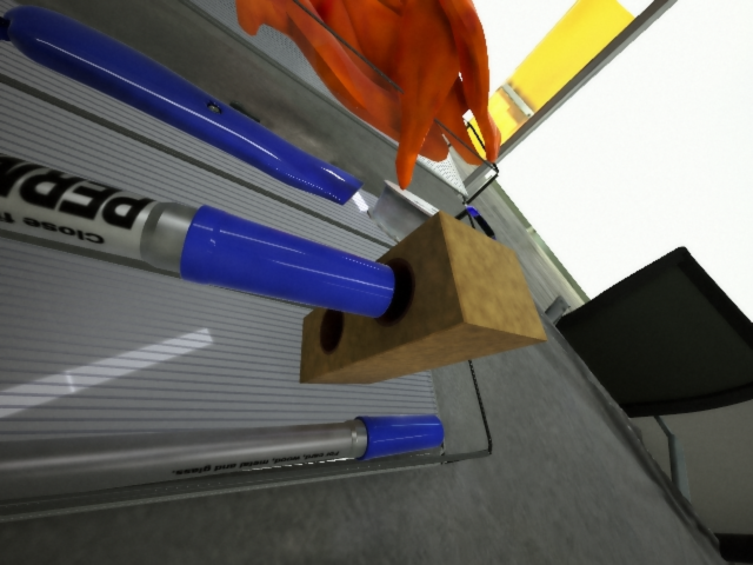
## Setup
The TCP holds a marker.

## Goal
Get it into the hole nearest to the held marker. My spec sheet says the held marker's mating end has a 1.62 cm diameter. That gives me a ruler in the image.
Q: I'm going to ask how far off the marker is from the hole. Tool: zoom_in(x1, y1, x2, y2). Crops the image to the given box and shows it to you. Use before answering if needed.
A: zoom_in(90, 130, 500, 540)
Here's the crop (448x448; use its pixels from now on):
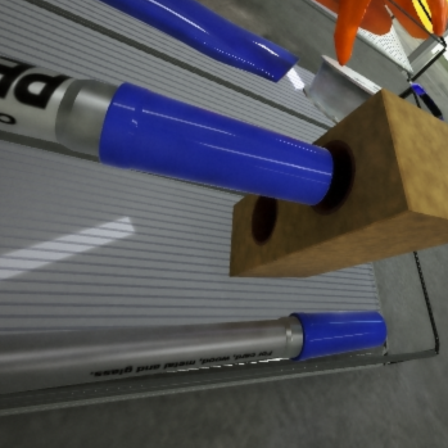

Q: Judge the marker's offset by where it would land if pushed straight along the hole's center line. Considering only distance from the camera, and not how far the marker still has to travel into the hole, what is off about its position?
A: It is too close to the camera
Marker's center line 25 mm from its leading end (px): (225, 152)

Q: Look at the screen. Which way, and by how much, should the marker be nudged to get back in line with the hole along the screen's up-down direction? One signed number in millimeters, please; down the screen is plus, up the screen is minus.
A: -0.7 mm
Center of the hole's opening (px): (328, 176)
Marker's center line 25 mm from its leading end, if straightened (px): (228, 154)

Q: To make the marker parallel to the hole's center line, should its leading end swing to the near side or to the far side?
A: Far side

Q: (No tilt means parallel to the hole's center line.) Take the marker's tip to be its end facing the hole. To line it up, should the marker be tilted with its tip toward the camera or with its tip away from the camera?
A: Tilt it 9° with its tip away from the camera.
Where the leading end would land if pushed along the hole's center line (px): (332, 180)
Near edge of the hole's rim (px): (350, 182)
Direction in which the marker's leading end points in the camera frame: [0.88, 0.24, 0.41]
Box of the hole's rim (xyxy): [308, 144, 352, 210]
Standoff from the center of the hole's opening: 4.7 mm
